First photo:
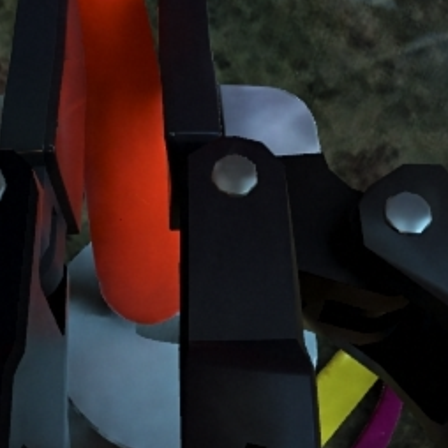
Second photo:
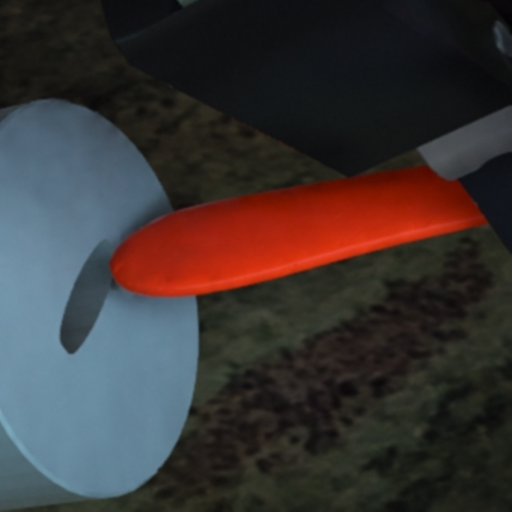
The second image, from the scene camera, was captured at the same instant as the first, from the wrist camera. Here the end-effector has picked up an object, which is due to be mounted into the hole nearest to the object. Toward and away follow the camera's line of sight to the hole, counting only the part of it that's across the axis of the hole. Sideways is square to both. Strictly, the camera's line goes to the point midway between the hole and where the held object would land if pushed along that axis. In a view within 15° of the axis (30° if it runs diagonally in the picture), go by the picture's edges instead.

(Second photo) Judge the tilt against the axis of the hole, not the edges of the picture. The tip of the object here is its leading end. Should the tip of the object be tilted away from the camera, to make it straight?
Yes
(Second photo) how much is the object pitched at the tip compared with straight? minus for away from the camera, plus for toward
+18°
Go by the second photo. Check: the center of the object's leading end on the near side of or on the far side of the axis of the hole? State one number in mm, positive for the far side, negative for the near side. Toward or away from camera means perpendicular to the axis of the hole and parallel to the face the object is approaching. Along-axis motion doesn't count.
7.1
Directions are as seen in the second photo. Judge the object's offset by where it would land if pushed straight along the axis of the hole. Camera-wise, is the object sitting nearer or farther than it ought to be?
farther
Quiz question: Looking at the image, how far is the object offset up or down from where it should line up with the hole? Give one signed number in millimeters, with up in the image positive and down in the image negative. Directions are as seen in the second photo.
+4.0 mm
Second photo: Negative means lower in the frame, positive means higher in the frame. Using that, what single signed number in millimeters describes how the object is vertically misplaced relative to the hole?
+4.0 mm
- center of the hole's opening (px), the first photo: [185, 329]
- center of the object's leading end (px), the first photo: [150, 322]
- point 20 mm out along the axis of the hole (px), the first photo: [207, 284]
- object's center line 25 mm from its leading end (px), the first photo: [141, 244]
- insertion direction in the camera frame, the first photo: [-0.08, 0.67, 0.73]
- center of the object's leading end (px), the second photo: [109, 265]
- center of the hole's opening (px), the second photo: [88, 295]
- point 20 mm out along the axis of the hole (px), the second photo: [194, 276]
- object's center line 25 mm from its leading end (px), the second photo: [260, 235]
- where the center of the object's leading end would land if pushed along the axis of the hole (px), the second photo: [108, 265]
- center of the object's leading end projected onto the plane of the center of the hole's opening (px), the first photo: [150, 322]
